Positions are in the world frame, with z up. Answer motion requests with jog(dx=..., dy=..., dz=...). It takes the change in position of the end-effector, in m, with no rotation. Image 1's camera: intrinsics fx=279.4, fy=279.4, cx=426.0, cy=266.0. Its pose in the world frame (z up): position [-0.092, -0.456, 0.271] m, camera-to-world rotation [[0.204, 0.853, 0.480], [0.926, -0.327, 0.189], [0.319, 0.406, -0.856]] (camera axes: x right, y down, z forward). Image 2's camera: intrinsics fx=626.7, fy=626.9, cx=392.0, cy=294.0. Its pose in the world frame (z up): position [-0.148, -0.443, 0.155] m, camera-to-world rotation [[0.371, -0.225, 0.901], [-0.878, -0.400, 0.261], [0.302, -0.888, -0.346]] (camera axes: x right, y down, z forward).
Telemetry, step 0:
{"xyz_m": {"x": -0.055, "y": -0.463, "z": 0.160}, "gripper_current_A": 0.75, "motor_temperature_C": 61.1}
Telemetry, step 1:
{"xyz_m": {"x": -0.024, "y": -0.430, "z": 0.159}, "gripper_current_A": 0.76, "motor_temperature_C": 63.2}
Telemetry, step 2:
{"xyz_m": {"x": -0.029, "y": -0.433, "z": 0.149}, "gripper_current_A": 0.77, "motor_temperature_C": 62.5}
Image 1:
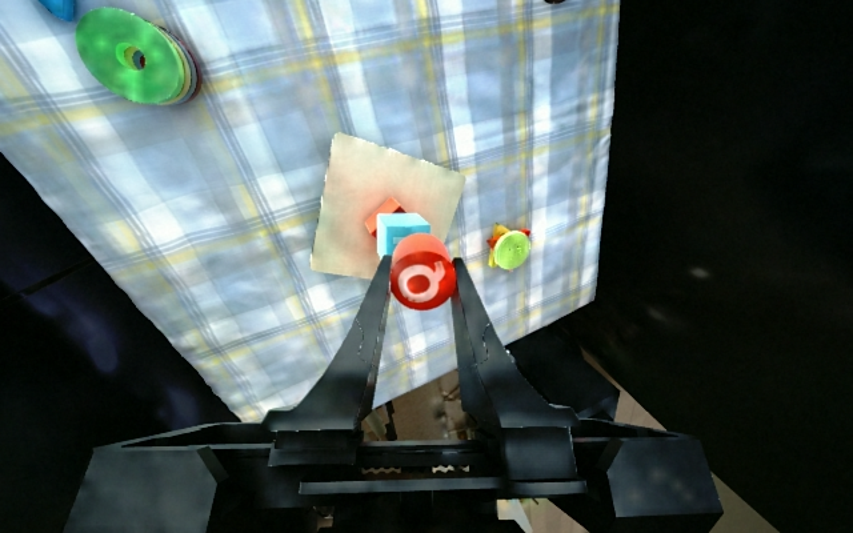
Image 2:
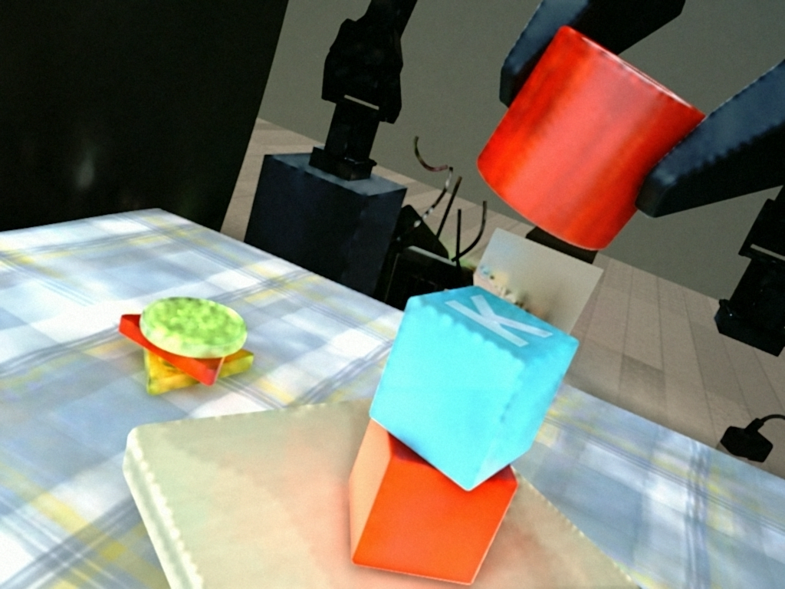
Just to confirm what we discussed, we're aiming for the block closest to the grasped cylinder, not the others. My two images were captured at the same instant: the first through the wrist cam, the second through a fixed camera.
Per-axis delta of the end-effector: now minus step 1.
{"x": -0.005, "y": -0.003, "z": -0.010}
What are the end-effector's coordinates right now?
{"x": -0.029, "y": -0.433, "z": 0.149}
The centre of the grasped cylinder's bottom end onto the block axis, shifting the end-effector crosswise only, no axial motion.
jog(dx=0.003, dy=0.000, dz=0.000)
